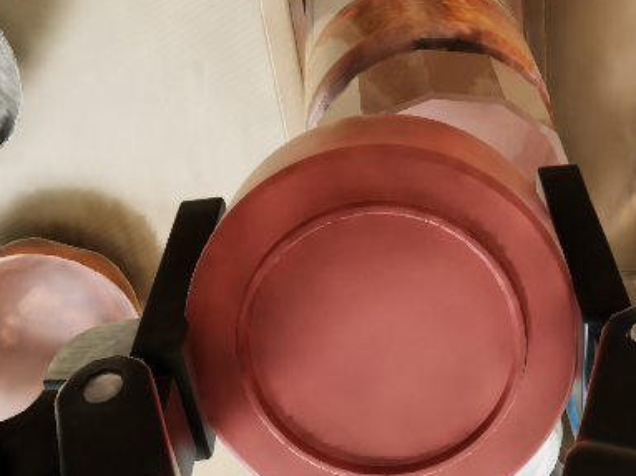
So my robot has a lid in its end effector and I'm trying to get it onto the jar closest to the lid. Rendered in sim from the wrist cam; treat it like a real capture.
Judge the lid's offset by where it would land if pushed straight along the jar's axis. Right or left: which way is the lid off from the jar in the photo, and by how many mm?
Left, 12.1 mm
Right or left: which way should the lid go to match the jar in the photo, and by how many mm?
Right, 12.1 mm
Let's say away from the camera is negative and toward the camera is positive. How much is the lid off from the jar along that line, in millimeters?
+6.4 mm
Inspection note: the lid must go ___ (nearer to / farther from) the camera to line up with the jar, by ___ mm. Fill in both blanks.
Farther from, 6.4 mm
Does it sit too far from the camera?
No.
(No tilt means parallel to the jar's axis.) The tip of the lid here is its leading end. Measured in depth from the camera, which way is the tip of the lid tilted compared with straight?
Away from the camera
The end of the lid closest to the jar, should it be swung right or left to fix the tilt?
It should be swung left.
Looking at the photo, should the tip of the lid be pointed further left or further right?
It should be pointed further left.
